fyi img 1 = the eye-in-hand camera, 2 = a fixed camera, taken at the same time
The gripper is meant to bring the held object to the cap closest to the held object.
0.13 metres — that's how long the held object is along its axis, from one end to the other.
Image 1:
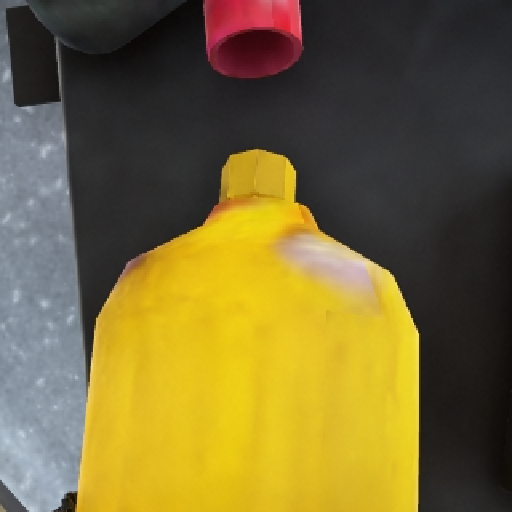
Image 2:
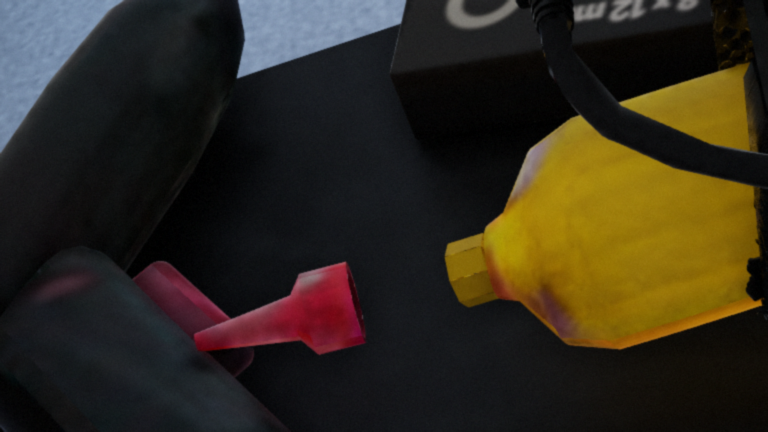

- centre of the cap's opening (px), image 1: x=255, y=54
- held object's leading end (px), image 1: x=259, y=171
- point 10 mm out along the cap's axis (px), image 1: x=257, y=103
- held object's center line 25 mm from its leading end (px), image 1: x=251, y=286
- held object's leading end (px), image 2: x=458, y=275
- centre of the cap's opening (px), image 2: x=355, y=302
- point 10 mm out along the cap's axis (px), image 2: x=397, y=293
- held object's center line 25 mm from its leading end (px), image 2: x=559, y=244
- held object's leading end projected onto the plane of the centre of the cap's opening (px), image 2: x=353, y=299
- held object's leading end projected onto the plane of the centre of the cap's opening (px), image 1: x=252, y=49
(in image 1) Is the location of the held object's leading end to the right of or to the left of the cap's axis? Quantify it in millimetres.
0.6 mm left
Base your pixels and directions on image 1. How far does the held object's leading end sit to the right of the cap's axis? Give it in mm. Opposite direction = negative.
-0.6
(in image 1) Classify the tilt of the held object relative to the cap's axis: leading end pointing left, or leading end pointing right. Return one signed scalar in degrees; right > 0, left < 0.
+7
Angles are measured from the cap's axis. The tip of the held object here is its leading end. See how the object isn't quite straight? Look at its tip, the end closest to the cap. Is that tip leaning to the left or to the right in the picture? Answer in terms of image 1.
Right
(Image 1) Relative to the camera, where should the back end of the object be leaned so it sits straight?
Away from the camera
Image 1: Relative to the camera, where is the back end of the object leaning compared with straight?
Toward the camera
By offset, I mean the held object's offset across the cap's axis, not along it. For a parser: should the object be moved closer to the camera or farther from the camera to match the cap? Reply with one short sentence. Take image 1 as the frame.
It should be moved farther from the camera.
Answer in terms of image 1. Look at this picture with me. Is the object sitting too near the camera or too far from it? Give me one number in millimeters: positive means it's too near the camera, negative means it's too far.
+1.9 mm
